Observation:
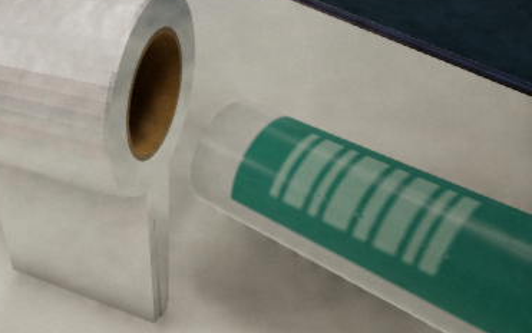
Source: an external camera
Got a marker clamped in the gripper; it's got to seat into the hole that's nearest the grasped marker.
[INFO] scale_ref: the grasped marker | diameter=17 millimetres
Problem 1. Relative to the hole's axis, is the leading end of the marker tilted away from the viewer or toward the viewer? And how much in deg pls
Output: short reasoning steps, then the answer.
If it were straight, the marker would be seen about 75° from end-on
It's seen about 62° from end-on
Its tail end leans 75 - 62 = 13° toward the viewer, so its leading end points away from the viewer
=> away, 13 deg
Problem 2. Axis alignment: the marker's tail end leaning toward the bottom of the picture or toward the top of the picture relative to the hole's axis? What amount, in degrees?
down, 11 deg
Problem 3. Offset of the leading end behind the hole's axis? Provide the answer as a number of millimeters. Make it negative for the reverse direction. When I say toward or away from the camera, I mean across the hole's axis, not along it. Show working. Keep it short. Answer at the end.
Leading end at (223, 149), hole at (156, 94)
Gap along the axis ≈ 11.2 mm
Pushed straight in, it lands at (155, 134)
Its miss has a component of 8.1 px away from the viewer
Scale that way ≈ 2.21 px/mm
Offset = 8.1 / 2.21 = 3.7 mm
=> 3.7
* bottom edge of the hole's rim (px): (142, 155)
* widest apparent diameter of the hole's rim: 125 px
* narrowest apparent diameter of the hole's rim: 45 px
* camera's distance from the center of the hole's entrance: 12.0 cm
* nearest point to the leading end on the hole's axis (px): (226, 108)
